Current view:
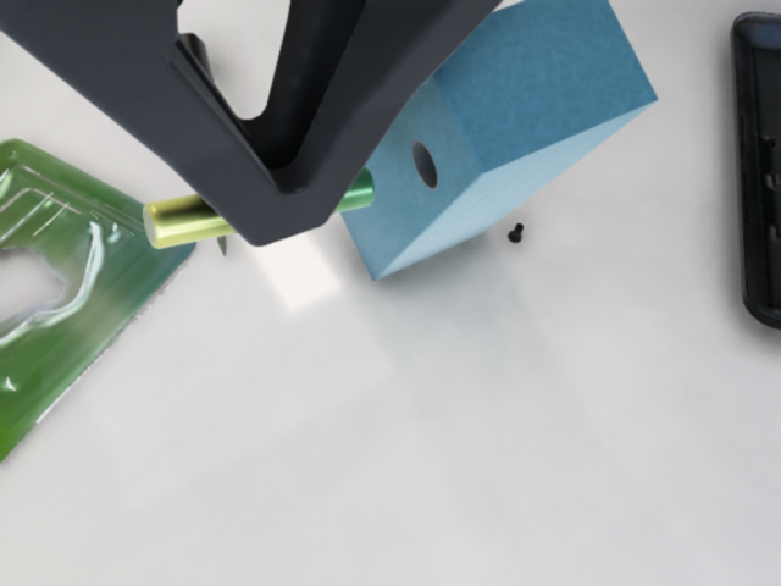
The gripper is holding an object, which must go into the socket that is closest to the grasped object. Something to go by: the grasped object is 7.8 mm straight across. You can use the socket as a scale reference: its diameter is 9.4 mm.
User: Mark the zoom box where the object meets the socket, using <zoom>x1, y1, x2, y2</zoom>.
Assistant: <zoom>320, 110, 460, 250</zoom>
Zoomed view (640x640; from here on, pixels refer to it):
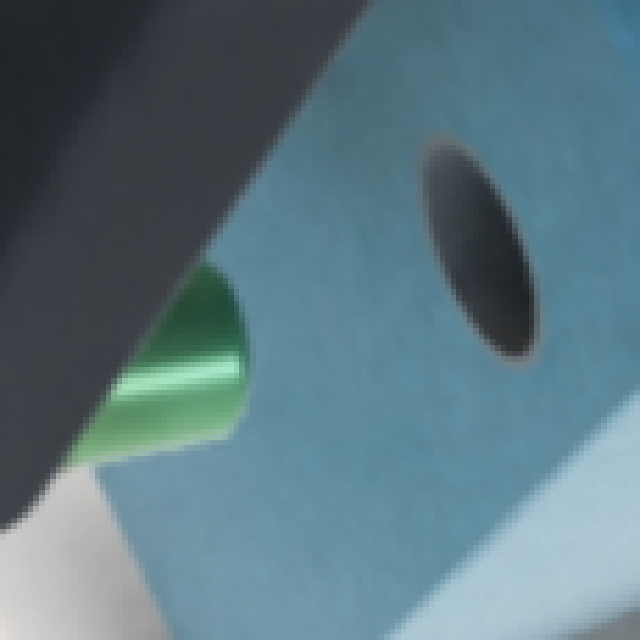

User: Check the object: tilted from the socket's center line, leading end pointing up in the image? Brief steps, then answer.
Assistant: Leading end at [226, 340]
10 mm back along its center line: [8, 382]
If it were straight, that would be at [7, 429]
The difference has a component of 43.7 px up in the image
At about 25.16 px/mm, that's 43.7 / 25.16 = 1.7 mm
Its rear end leans asin(1.7 / 10) = 10° that way, so its leading end points down in the image
Answer: no

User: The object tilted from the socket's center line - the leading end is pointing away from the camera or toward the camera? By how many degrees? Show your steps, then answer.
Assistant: If it were straight, the object would be seen about 73° from end-on
It's seen about 62° from end-on
Its rear end leans 73 - 62 = 11° toward the camera, so its leading end points away from the camera
Answer: away, 11 degrees
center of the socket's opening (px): [479, 252]
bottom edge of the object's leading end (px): [248, 433]
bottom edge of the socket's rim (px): [520, 357]
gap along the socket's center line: 11.8 mm
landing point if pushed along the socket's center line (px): [474, 238]
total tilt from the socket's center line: 15 degrees
